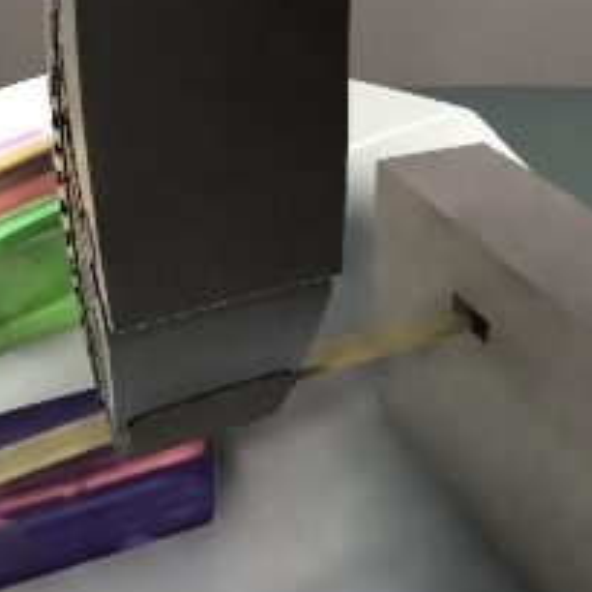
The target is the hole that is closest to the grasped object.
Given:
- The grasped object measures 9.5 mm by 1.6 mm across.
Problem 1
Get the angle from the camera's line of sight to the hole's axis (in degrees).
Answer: 62.0°
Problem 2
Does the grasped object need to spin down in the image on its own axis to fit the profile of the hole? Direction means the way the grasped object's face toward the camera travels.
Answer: Yes
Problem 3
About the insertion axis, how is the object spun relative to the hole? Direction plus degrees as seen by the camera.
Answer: CCW 15.8°
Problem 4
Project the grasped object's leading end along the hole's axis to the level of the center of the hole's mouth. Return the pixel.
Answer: (470, 317)
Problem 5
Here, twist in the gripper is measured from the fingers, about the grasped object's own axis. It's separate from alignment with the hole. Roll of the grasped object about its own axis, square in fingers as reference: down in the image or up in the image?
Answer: Up
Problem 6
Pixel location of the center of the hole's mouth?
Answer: (469, 317)
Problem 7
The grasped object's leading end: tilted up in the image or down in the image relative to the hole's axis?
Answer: Down
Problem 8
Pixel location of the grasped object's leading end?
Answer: (465, 318)
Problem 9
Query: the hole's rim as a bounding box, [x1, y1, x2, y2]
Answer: [451, 290, 489, 345]
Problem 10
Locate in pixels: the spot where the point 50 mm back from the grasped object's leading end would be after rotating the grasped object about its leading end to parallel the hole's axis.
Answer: (210, 403)
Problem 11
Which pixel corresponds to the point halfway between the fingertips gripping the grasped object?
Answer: (185, 399)
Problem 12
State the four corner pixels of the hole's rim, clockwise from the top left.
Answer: (452, 290), (489, 323), (487, 345), (451, 312)
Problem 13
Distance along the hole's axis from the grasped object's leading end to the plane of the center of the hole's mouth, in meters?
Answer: 0.0010 m
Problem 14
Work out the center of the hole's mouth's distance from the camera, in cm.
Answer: 14.6 cm
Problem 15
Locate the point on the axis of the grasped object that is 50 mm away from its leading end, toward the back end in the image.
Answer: (208, 392)
